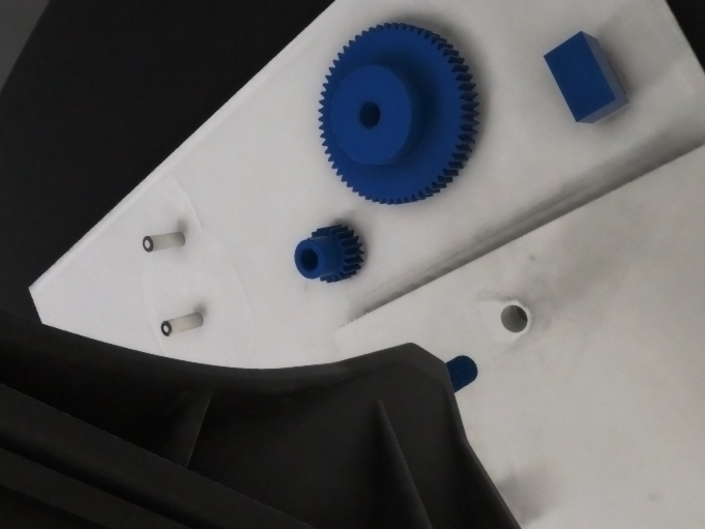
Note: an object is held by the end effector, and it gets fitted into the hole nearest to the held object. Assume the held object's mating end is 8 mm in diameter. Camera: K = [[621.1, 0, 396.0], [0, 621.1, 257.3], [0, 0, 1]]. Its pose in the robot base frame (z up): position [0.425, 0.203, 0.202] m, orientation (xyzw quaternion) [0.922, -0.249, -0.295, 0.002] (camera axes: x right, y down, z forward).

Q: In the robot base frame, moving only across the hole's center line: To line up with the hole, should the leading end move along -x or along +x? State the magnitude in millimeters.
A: +x, 4.9 mm
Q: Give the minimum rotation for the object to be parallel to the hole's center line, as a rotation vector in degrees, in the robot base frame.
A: [1, 1, 0]
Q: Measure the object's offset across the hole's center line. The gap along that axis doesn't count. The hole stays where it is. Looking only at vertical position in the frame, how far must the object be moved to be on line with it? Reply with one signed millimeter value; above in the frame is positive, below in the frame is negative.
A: +7.1 mm
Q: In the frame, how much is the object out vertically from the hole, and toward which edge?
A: 7.1 mm, toward the bottom edge
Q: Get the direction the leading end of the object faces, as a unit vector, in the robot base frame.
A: [0.02, -0.02, -1.00]
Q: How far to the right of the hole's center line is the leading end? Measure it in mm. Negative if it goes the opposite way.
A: -1.2
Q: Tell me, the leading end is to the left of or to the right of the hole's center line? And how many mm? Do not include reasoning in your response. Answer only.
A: Left, 1.2 mm
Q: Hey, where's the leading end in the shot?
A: [465, 368]
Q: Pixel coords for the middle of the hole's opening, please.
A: [513, 318]
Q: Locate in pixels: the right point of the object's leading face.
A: [478, 371]
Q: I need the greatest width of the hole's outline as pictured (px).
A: 28 px
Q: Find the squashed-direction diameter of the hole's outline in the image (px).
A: 25 px
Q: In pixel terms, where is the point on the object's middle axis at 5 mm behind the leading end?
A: [456, 374]
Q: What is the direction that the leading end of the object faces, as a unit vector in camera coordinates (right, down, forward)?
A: [0.57, -0.14, 0.81]
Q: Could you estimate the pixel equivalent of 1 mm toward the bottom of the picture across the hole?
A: 3.0
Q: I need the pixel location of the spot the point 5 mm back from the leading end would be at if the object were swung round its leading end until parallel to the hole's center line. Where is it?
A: [457, 374]
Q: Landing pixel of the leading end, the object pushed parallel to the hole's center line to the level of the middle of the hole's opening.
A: [509, 339]
